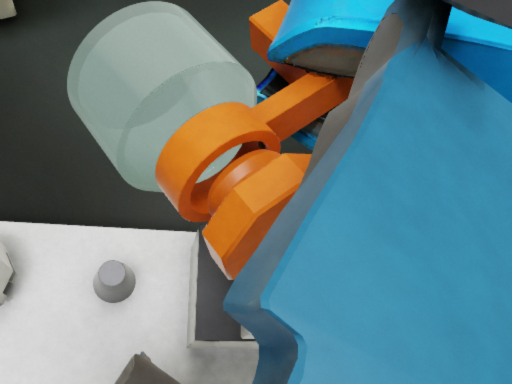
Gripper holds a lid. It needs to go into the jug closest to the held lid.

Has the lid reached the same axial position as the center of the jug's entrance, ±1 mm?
Yes

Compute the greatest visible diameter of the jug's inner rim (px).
98

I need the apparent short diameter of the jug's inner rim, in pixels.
46

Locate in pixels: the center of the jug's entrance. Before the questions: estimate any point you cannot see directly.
[231, 178]

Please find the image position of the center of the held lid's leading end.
[242, 180]

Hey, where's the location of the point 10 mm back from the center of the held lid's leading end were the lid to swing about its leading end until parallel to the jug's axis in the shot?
[260, 201]

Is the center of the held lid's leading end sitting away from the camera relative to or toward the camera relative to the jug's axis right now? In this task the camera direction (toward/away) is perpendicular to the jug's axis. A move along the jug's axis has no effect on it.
Away

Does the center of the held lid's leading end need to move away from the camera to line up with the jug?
No

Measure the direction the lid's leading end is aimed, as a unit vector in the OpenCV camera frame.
[-0.59, -0.69, 0.43]

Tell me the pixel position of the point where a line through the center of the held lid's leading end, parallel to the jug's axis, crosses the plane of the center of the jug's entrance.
[241, 179]

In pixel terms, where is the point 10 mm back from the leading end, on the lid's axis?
[260, 201]

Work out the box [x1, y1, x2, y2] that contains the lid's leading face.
[205, 147, 277, 211]
